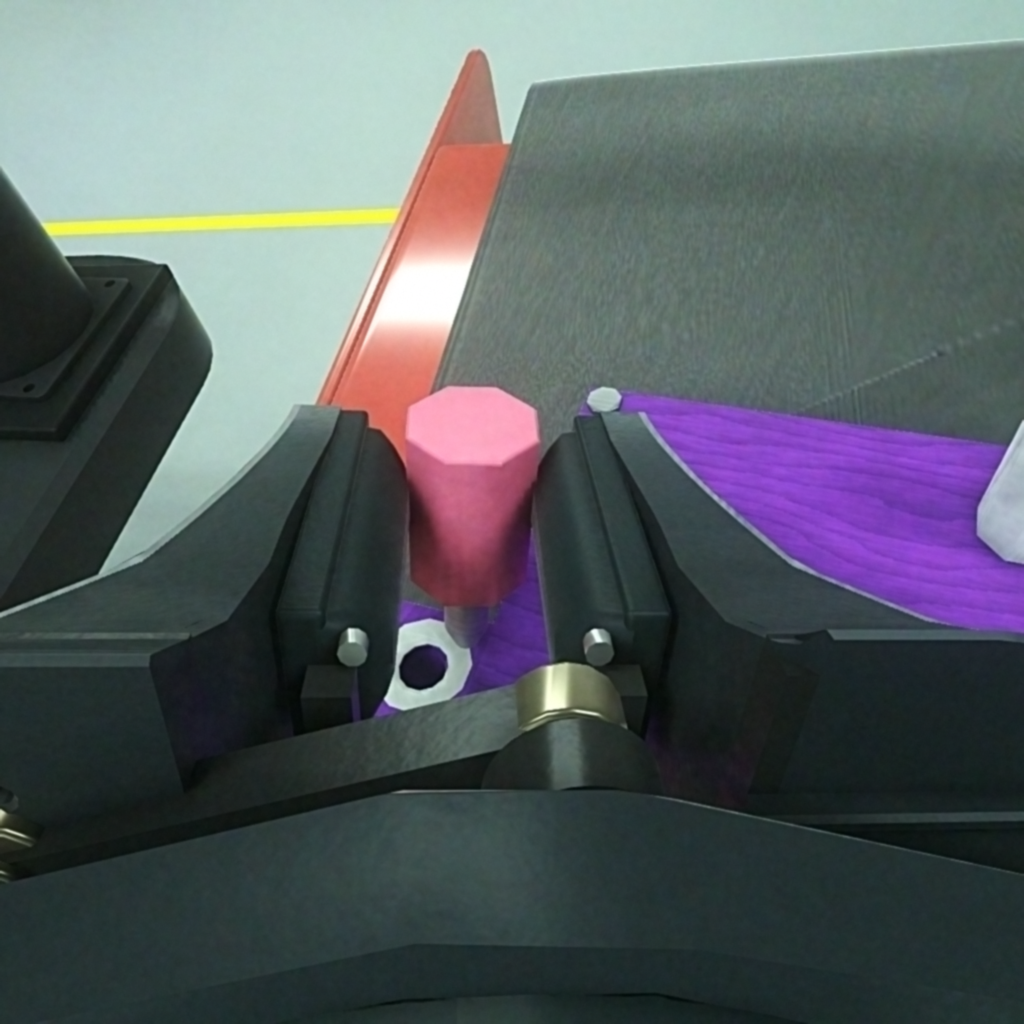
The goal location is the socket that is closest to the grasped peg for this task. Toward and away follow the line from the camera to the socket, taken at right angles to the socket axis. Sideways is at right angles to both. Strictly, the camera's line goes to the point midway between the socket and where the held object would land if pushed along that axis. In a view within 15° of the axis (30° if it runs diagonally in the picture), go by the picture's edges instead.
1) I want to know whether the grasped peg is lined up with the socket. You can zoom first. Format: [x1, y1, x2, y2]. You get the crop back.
[410, 510, 630, 730]
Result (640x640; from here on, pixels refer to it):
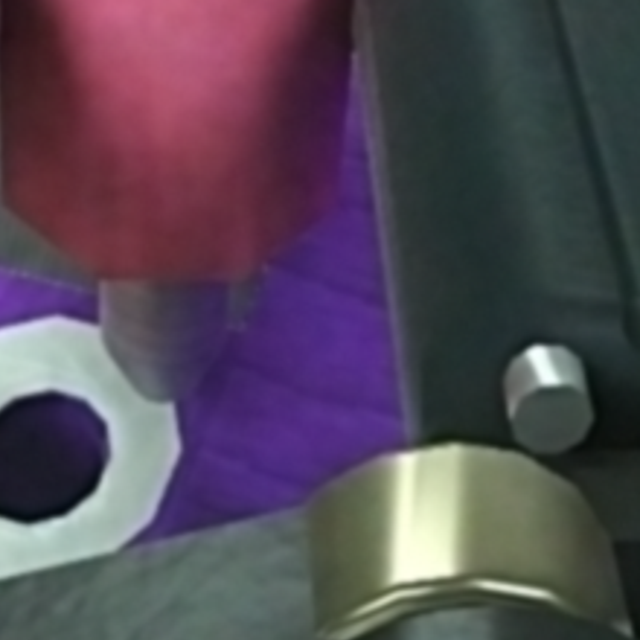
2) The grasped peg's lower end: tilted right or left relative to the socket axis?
Left
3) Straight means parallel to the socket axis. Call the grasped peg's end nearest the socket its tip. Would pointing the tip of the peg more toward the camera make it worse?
Yes
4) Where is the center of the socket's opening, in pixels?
(34,448)
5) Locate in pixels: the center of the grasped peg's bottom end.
(162,379)
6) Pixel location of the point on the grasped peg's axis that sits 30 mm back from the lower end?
(173,37)
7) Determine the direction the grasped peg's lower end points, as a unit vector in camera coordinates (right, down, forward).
[-0.06, 0.74, 0.67]
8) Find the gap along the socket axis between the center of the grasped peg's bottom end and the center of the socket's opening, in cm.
0.45 cm
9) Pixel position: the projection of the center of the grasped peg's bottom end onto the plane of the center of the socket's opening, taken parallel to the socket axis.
(176,411)
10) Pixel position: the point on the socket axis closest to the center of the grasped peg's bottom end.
(17,417)
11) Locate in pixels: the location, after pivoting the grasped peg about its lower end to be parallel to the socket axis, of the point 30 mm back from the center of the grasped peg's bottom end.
(50,120)
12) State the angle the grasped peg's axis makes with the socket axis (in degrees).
16°
